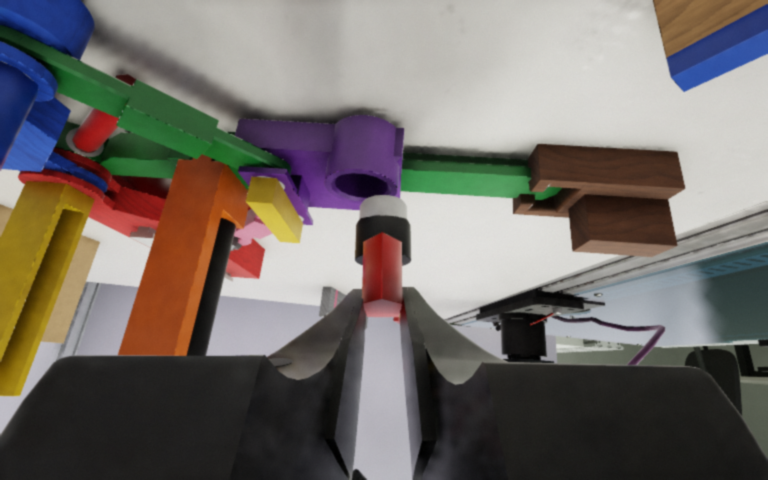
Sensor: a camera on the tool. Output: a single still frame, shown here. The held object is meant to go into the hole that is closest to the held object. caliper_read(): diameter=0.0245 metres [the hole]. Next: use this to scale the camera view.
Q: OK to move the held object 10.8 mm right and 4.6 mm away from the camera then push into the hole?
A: Not yet. That move goes the wrong way. Swing the held object's tail end 4.2° left, pivoting on its leading end. Shift the held object 10.8 mm left and 4.6 mm away from the camera. Then guide it straight in.
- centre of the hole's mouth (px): (361, 188)
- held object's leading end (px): (383, 203)
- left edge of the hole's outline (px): (332, 185)
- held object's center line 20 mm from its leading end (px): (383, 246)
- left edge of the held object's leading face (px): (360, 203)
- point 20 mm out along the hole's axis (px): (356, 228)
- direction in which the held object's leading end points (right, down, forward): [0.01, -0.95, 0.33]
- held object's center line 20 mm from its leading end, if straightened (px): (379, 246)
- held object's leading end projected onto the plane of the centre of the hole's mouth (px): (385, 186)
